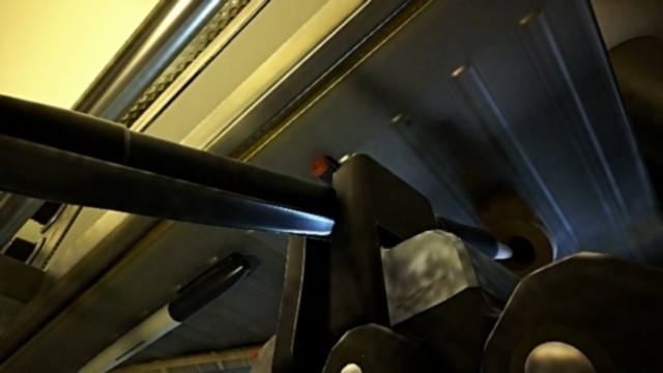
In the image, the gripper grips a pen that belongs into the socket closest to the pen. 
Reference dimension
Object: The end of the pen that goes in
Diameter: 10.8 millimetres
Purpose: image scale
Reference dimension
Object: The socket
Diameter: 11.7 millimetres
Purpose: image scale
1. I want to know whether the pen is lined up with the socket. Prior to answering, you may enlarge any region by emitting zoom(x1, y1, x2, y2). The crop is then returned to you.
zoom(450, 200, 560, 310)
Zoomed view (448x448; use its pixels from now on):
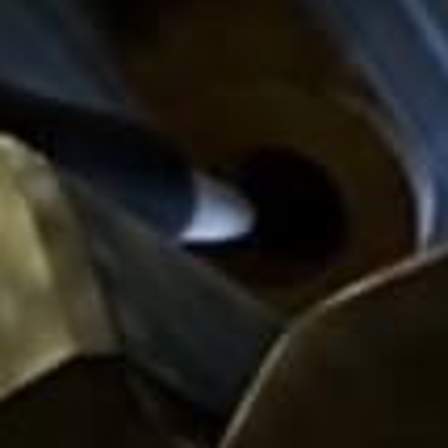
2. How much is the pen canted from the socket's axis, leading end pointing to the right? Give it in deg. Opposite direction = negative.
14.2
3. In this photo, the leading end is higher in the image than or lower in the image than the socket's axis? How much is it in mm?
0 mm
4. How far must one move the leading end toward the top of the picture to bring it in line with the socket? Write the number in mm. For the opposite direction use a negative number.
0
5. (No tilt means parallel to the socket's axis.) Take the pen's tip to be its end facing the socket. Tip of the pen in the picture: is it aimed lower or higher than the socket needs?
lower
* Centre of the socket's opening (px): (267, 216)
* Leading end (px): (237, 216)
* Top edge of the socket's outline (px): (263, 144)
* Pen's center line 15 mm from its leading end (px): (157, 198)
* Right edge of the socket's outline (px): (346, 218)
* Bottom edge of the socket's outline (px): (270, 288)
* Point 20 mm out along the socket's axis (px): (235, 232)
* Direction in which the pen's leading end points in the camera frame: [0.71, 0.20, 0.67]
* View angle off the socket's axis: 7.0°
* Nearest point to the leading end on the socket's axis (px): (260, 219)
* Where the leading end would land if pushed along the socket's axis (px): (244, 212)
